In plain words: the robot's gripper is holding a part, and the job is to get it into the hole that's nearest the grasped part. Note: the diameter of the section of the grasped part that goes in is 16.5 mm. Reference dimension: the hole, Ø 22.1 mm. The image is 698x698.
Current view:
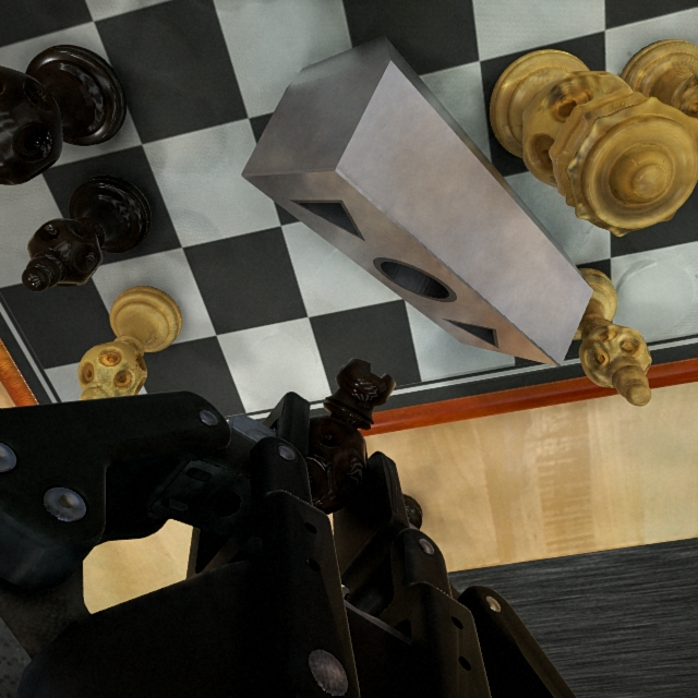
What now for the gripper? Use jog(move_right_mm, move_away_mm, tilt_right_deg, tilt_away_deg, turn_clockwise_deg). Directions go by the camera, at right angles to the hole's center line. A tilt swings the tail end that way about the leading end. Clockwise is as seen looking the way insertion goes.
jog(0.1, -0.5, 2, 9, 0)

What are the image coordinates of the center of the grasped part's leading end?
(371, 370)

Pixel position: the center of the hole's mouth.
(414, 280)

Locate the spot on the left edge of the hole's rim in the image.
(380, 264)

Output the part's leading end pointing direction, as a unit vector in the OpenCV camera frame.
[0.45, -0.85, 0.28]

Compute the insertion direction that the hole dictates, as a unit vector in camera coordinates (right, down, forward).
[0.43, -0.89, 0.13]

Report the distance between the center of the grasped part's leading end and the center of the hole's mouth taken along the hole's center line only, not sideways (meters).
0.029 m

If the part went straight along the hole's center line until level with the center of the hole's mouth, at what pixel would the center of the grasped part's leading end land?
(413, 280)

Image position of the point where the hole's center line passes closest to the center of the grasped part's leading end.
(371, 370)

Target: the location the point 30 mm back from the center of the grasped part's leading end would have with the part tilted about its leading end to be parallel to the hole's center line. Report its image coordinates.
(325, 466)

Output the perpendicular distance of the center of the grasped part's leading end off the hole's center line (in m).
0.001 m
